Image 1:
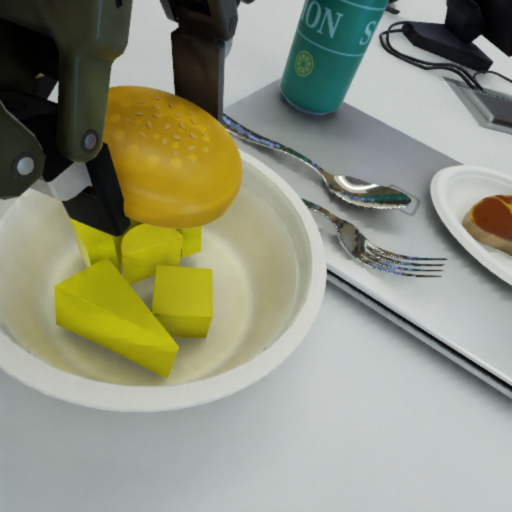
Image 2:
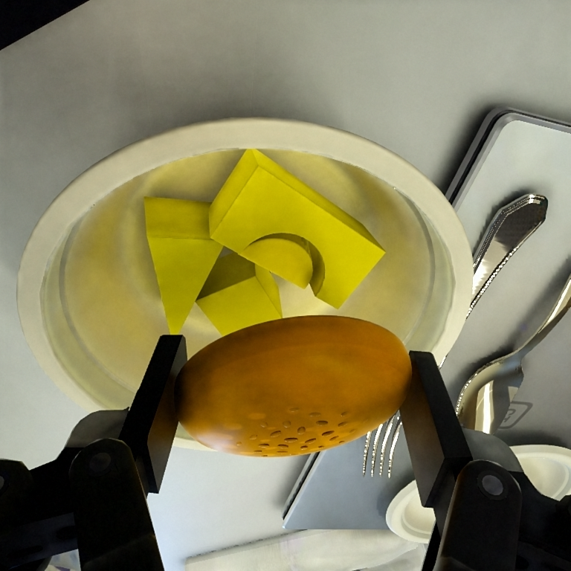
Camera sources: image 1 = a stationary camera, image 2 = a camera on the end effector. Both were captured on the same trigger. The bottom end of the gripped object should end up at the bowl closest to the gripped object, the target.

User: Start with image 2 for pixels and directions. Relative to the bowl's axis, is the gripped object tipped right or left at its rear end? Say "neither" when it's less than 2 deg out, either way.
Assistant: neither
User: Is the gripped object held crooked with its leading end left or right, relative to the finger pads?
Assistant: left
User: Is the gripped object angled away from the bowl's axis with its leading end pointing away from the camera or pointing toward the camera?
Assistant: toward
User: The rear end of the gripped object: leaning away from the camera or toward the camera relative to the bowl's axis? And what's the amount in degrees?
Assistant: away, 11.2 deg
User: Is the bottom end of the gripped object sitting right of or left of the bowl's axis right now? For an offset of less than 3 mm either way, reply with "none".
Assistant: right
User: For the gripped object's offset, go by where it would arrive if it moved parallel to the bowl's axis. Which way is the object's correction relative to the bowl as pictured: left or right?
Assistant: Left
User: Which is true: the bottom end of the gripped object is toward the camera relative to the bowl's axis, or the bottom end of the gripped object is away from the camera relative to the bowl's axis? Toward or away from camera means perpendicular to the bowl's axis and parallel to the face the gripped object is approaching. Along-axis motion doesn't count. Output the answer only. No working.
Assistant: toward
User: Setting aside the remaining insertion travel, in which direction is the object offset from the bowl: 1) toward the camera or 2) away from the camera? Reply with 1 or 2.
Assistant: 1
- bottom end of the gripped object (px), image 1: (160, 161)
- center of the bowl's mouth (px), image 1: (163, 225)
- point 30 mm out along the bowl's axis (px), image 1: (166, 172)
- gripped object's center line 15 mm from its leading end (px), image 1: (169, 131)
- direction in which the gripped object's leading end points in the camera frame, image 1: [-0.43, 0.55, 0.72]
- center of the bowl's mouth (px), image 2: (257, 337)
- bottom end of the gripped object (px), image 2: (291, 380)
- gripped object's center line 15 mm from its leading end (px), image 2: (299, 428)
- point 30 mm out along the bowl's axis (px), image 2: (262, 409)
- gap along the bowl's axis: 25.6 mm
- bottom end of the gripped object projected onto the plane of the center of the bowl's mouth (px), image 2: (283, 321)
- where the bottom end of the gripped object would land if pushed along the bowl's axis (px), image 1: (158, 206)
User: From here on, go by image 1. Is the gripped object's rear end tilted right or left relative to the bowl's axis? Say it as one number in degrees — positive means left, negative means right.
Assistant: -10.9
